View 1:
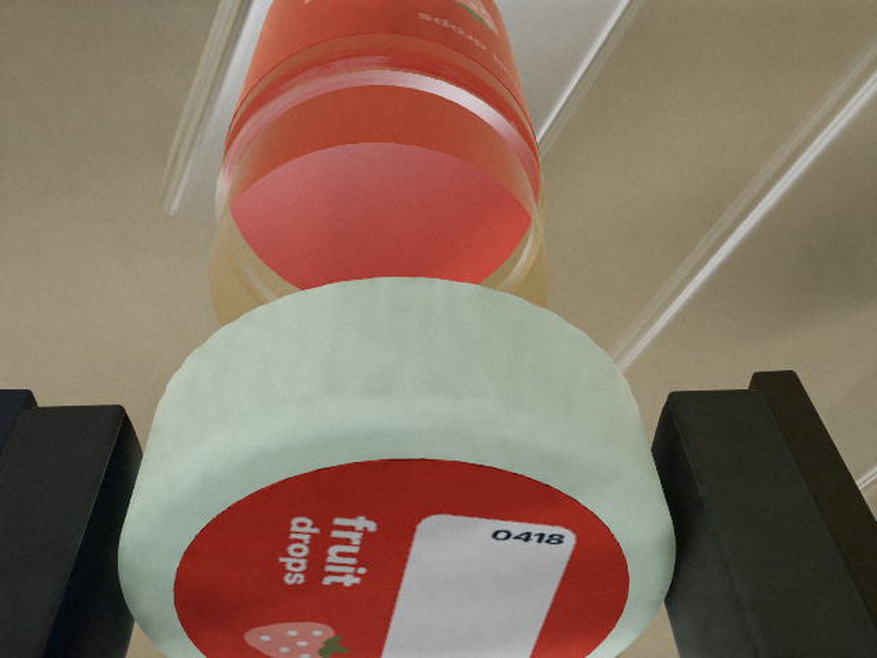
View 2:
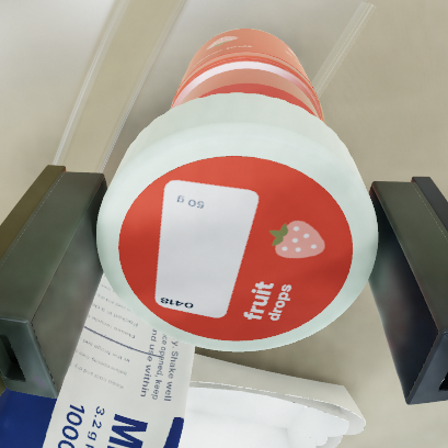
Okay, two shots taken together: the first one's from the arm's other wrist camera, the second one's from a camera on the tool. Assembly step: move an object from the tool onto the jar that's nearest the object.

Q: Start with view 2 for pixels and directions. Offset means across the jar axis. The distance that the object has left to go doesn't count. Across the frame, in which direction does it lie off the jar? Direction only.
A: left
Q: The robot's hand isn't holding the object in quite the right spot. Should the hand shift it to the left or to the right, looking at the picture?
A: It should shift it to the right.
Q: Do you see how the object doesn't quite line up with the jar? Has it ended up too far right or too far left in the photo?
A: It's ended up too far left.
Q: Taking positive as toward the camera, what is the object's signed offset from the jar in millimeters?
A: +3 mm
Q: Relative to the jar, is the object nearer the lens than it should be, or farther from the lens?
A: Nearer
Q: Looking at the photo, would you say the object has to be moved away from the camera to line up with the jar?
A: Yes
